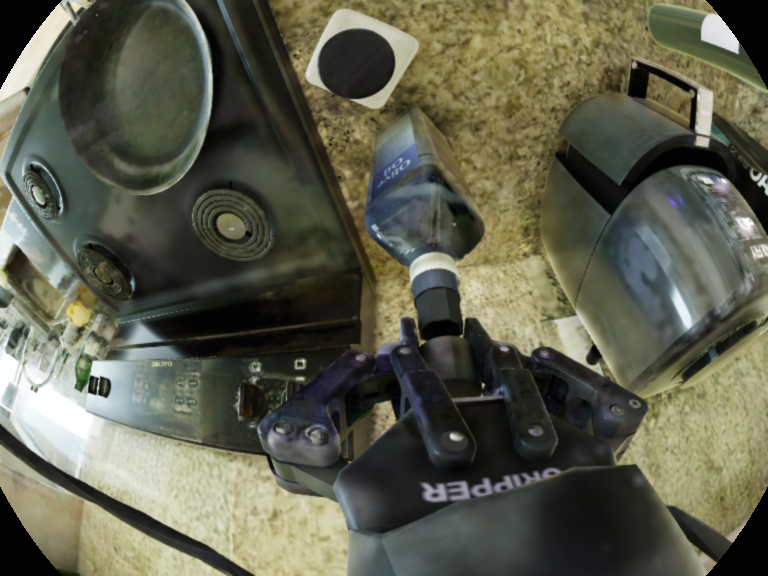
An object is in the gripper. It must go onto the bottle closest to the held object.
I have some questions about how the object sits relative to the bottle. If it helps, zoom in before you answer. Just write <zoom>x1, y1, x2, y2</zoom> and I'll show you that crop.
<zoom>370, 290, 500, 420</zoom>
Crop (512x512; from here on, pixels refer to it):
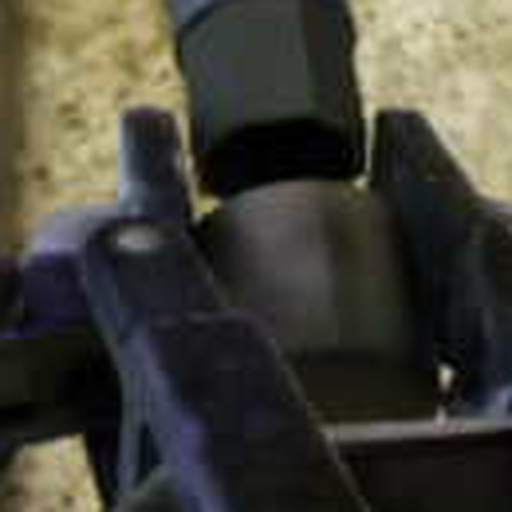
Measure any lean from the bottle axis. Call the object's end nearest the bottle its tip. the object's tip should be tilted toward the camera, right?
yes
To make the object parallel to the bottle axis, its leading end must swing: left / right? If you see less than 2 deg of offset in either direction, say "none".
none
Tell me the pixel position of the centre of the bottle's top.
x=280, y=164
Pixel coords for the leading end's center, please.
x=292, y=261
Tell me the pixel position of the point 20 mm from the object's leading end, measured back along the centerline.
x=309, y=386
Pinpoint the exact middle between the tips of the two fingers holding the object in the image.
x=271, y=164
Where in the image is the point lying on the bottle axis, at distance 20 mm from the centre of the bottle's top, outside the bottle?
x=295, y=289
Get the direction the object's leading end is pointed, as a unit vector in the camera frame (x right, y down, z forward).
[0.03, -0.61, 0.79]
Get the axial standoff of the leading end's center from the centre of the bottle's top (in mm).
17.0 mm
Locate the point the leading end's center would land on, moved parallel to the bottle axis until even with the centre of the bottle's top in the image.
x=279, y=155
